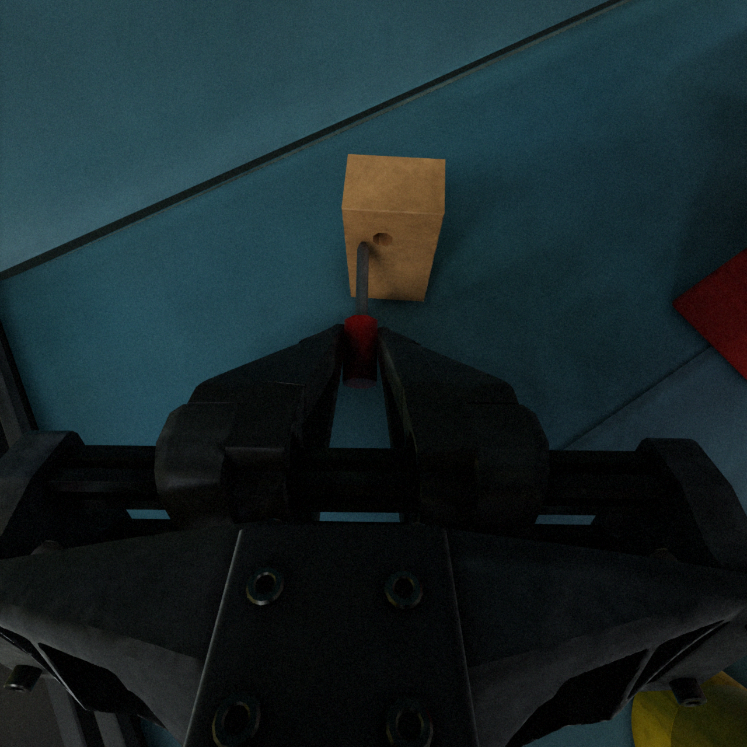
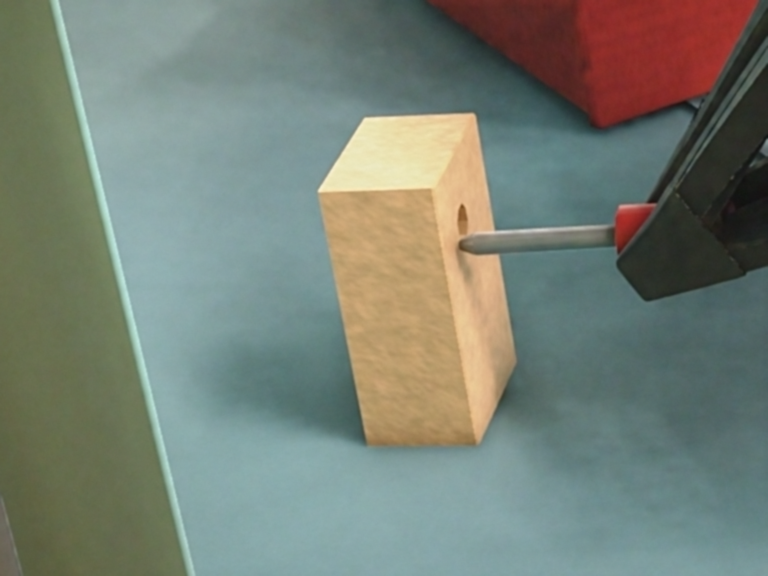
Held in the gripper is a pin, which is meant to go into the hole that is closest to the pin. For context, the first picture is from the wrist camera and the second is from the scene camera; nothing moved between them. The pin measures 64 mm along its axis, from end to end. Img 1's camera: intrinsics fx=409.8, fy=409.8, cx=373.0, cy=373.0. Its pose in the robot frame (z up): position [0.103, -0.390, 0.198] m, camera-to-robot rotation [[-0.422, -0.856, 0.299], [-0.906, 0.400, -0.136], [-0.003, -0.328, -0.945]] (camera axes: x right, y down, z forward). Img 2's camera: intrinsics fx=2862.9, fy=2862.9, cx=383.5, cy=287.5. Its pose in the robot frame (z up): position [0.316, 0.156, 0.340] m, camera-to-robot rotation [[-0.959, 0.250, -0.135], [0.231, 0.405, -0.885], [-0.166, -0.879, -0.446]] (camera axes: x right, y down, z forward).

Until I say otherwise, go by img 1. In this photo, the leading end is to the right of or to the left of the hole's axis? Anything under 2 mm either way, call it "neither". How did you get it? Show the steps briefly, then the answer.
Leading end at [363, 242], hole at [382, 239]
Gap along the axis ≈ 1.0 mm
Pushed straight in, it lands at [363, 240]
Its miss has a component of 19.0 px to the left
Scale that way ≈ 2.32 px/mm
Offset = 19.0 / 2.32 = 8.2 mm
Answer: left
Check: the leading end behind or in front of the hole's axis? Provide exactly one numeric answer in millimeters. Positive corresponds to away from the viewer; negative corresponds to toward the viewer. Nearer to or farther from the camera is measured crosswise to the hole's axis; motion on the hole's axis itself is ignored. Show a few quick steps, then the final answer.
Img 1: leading end at [363, 242], hole at [382, 239]
Img 2: leading end at [459, 245], hole at [462, 222]
Let g be the gap along the axis, d the offset away from img 1's camera, and s the offset to the right in img 1
s ≈ -8.2 mm
In img 1 it looks 2.0 mm out along the axis: 0.8 g + 0.61 d + 0.02 s = 2.0
In img 2 it looks 5.3 mm across the axis (down is positive): 0.92 d - 0.4 s = 5.3
Solving: g = 1.0 mm, d = 2.2 mm
Answer: +2.2
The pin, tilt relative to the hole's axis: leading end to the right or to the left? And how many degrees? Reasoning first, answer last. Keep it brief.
Leading end at [363, 242]
50 mm back along its center line: [360, 349]
If it were straight, that would be at [353, 349]
The difference has a component of 7.4 px to the right
At about 2.55 px/mm, that's 7.4 / 2.55 = 2.9 mm
Its rear end leans asin(2.9 / 50) = 3° that way, so its leading end points to the left
Answer: left, 3°
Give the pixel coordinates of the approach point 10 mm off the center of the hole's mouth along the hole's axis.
[381, 259]
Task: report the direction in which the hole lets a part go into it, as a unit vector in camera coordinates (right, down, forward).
[0.07, -0.94, 0.33]
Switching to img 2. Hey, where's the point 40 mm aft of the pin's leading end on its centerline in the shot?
[628, 235]
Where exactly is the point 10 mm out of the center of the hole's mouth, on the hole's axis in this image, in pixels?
[503, 221]
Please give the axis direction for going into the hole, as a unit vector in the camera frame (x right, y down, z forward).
[-0.95, 0.02, 0.31]
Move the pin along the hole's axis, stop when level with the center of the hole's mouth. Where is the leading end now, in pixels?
[455, 245]
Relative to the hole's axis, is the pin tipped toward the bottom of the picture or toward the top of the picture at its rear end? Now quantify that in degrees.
up, 1°
